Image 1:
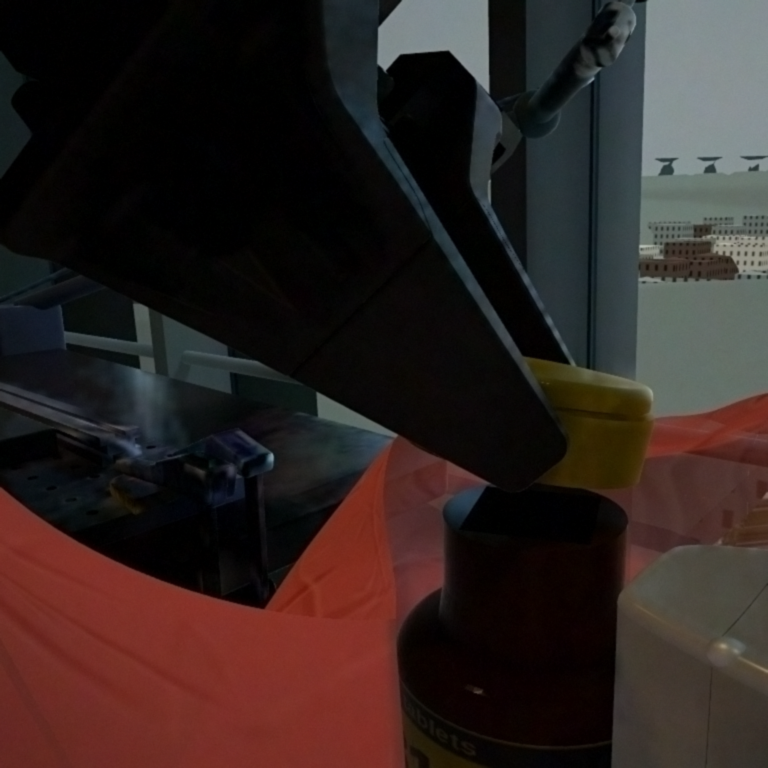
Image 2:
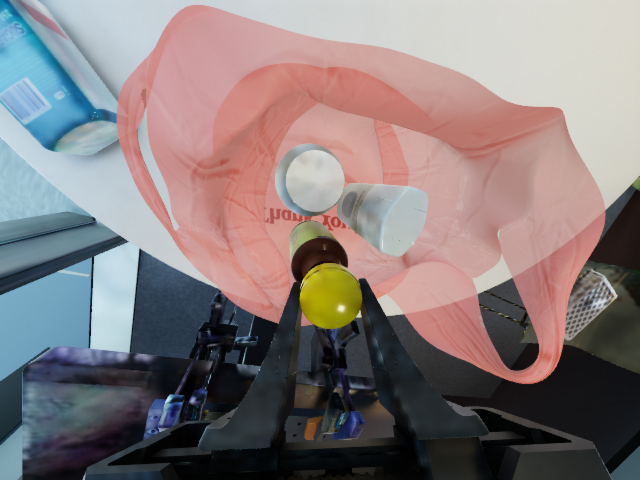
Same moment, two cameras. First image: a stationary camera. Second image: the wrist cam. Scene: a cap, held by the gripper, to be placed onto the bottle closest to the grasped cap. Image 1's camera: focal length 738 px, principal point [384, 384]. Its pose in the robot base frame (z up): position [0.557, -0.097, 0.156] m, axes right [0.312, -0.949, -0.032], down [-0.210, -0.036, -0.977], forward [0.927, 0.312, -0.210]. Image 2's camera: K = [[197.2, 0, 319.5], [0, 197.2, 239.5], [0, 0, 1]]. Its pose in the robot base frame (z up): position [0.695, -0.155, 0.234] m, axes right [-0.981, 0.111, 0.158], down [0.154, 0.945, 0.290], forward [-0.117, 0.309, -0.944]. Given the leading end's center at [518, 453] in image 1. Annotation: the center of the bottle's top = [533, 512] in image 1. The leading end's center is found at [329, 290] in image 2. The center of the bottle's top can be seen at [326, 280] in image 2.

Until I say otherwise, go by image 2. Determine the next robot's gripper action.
Tilt the cap's tail end 5.5° right and 10.4° farther from the camera, pivoting on its leading end. Shift the cap 2.5 mm closer to the camera. Then slide it straight on.
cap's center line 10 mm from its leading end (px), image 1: [529, 395]
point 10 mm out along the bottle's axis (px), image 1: [533, 456]
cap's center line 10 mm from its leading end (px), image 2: [330, 297]
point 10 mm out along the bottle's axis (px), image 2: [328, 287]
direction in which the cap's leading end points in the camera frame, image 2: [-0.01, -0.16, 0.99]
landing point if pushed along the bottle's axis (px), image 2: [326, 283]
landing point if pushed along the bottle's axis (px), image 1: [518, 511]
